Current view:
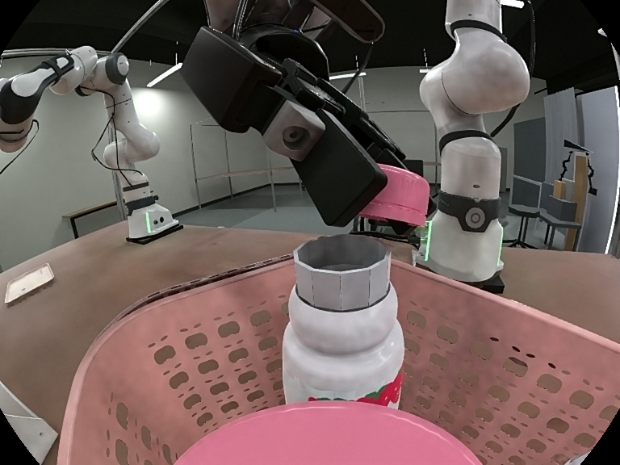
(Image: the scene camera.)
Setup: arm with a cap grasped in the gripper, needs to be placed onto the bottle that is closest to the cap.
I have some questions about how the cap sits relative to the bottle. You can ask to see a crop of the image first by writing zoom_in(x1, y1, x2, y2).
zoom_in(180, 100, 430, 350)
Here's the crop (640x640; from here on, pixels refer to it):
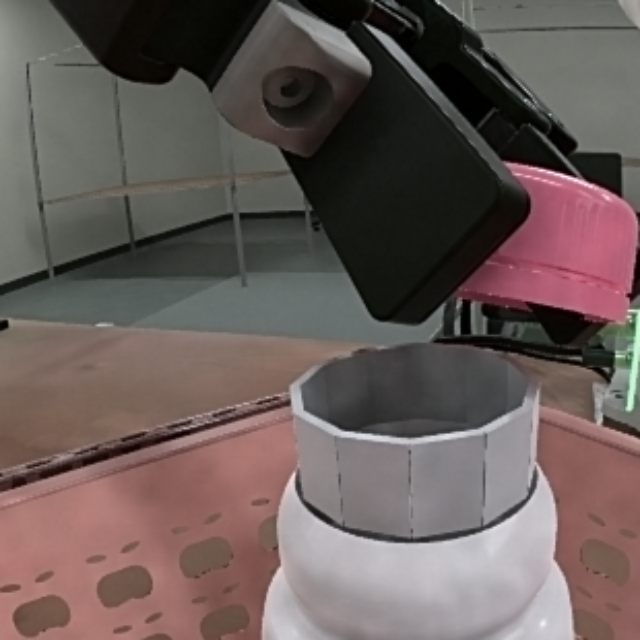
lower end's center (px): (491, 300)
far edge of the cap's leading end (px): (478, 301)
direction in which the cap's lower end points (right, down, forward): [-0.17, 0.98, 0.07]
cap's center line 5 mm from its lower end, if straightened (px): (491, 266)
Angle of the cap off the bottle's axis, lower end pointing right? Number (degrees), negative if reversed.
-11
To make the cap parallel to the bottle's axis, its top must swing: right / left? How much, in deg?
left, 11°
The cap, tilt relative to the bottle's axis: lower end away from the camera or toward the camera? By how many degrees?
toward, 17°
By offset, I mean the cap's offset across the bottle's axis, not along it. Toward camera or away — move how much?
10.8 mm toward the camera.
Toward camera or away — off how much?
10.8 mm away from the camera.
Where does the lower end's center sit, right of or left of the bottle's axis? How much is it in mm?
right, 11.1 mm
